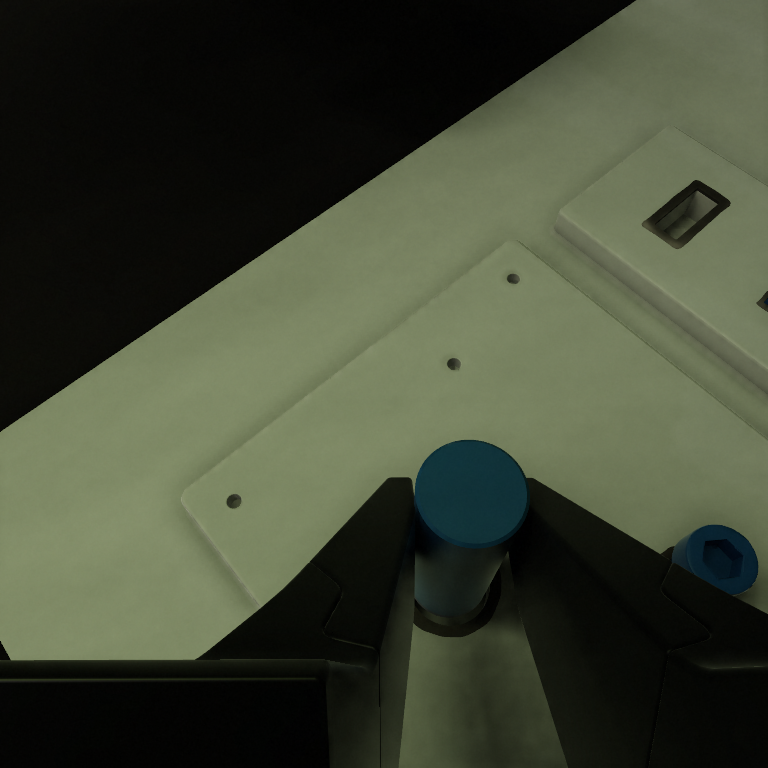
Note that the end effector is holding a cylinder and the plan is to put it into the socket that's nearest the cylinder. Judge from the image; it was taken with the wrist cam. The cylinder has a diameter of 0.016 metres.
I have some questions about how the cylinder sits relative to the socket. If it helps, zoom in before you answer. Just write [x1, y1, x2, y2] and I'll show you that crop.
[330, 490, 520, 680]
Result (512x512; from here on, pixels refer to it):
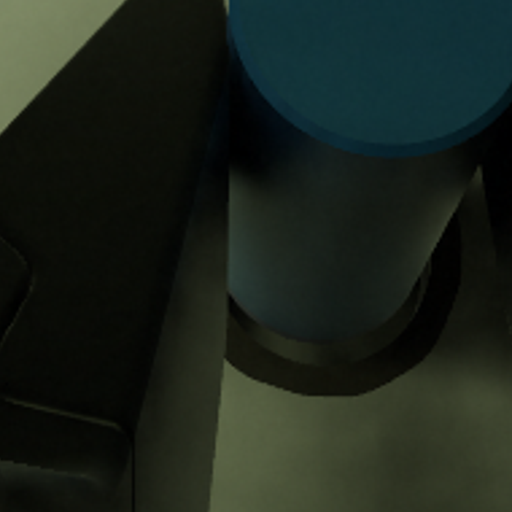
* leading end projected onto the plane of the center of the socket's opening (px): [313, 245]
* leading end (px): [316, 234]
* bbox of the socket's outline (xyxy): [212, 140, 429, 364]
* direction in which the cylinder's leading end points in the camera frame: [0.01, 0.50, 0.86]
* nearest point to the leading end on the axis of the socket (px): [324, 239]
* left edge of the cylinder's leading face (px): [210, 234]
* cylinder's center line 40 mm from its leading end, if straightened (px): [354, 102]
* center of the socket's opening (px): [320, 249]

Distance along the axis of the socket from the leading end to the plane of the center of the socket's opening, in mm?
Unclear when looking along the axis: roughly 0 to 15 mm. A look from the side would settle it.

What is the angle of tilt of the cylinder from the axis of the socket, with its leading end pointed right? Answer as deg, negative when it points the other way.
-1

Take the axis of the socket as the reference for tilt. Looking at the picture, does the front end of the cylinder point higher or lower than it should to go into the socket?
lower

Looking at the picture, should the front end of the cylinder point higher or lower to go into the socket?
higher

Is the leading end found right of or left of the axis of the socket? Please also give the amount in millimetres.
left, 1 mm

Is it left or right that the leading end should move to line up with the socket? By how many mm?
right, 1 mm
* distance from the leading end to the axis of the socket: 1 mm
